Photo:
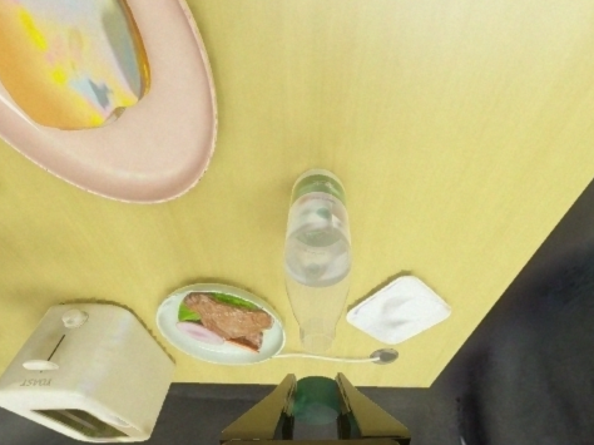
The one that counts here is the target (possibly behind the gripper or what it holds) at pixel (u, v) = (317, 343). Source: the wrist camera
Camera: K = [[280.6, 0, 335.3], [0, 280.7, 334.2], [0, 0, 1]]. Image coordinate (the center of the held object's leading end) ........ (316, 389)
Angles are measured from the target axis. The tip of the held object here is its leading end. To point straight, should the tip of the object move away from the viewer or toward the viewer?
toward
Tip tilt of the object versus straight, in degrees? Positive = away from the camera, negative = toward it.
+4.3°
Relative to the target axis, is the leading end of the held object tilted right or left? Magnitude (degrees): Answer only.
right, 0.8°
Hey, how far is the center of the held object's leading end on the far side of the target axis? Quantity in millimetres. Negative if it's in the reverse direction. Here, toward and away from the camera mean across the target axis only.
5
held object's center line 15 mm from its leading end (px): (316, 410)
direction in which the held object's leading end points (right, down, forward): [-0.02, -0.75, 0.66]
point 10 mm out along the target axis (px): (317, 355)
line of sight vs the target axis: 54.7°
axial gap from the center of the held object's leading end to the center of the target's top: 32 mm
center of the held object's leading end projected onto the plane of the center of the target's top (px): (317, 348)
